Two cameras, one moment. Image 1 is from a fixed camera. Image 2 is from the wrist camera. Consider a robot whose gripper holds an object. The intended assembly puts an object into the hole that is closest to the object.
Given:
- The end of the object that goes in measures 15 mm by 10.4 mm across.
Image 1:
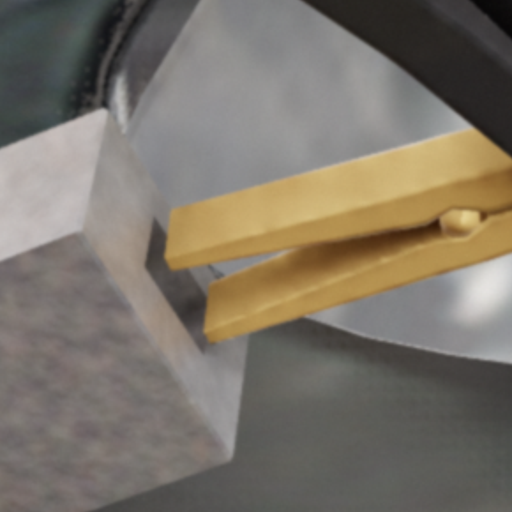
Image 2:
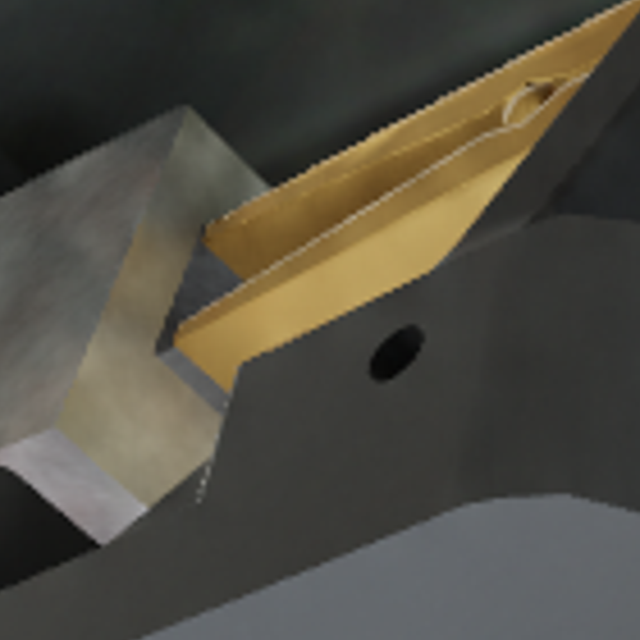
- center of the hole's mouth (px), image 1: [179, 286]
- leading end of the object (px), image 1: [190, 277]
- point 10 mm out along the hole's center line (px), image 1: [247, 260]
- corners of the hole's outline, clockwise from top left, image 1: [153, 215], [211, 304], [204, 356], [144, 266]
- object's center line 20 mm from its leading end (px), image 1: [334, 235]
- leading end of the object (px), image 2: [230, 319]
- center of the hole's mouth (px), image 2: [220, 326]
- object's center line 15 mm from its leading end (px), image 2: [357, 252]
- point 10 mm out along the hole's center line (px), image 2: [302, 292]
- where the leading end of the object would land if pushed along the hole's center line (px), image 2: [215, 325]
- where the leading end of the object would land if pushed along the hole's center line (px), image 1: [178, 281]

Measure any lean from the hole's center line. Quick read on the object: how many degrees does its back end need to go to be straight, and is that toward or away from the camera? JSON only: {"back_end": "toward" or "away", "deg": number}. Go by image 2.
{"back_end": "toward", "deg": 4}

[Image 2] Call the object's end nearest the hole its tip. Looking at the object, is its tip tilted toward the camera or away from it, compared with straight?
toward

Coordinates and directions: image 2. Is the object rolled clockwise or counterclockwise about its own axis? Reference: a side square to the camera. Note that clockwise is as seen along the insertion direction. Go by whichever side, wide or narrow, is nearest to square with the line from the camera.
counterclockwise

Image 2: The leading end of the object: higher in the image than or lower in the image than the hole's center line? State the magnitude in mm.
0.3 mm higher

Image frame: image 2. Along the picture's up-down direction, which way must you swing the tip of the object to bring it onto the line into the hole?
Upward

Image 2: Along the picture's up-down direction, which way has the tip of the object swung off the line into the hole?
Downward
